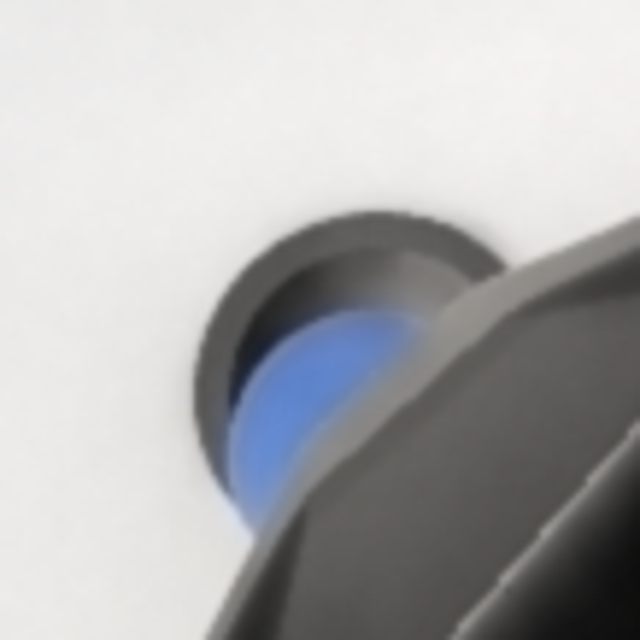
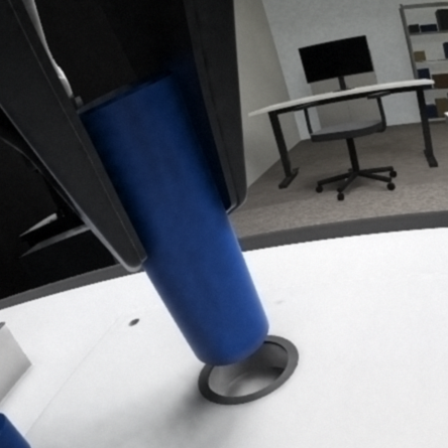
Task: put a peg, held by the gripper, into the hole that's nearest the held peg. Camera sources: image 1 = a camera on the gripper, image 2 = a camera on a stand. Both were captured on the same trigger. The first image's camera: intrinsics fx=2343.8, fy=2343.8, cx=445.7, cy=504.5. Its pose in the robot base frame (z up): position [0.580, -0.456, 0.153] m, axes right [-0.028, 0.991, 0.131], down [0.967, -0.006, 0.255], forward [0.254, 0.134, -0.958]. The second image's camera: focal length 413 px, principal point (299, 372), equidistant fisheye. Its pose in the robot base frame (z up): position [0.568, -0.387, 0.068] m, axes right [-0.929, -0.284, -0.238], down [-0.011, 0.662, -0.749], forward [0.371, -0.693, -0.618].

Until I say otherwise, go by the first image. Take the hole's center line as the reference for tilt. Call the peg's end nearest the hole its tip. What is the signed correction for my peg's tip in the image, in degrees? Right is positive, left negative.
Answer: 10.9°

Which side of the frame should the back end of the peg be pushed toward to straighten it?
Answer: Left

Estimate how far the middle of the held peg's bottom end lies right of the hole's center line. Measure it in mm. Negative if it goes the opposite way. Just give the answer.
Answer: -1.4

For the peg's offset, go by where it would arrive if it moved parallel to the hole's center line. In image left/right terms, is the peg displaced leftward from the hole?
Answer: Yes

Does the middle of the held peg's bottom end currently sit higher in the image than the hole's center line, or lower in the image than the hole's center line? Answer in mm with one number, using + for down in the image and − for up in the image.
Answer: 1.7

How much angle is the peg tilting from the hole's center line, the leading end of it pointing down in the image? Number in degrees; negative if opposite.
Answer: 4.0

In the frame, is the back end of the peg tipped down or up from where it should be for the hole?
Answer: up

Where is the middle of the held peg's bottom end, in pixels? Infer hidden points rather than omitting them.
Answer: (364, 451)

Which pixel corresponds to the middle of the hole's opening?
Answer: (376, 394)

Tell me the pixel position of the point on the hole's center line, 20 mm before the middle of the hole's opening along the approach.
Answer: (418, 477)

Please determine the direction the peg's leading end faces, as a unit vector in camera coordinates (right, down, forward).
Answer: [-0.32, -0.18, 0.93]

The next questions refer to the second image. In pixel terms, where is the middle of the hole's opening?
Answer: (247, 366)

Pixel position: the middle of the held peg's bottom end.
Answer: (230, 335)

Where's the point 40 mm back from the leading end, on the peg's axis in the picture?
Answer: (141, 148)

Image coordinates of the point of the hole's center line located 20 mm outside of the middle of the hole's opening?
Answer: (212, 280)

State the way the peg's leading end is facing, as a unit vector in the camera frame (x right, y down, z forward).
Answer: [0.22, 0.61, 0.76]

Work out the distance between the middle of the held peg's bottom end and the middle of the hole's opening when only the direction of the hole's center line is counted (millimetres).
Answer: 6.8 mm

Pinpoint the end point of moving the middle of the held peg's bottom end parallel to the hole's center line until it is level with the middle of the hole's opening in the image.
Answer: (241, 362)

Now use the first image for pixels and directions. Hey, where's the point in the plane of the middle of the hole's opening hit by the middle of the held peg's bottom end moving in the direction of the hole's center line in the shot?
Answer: (352, 423)
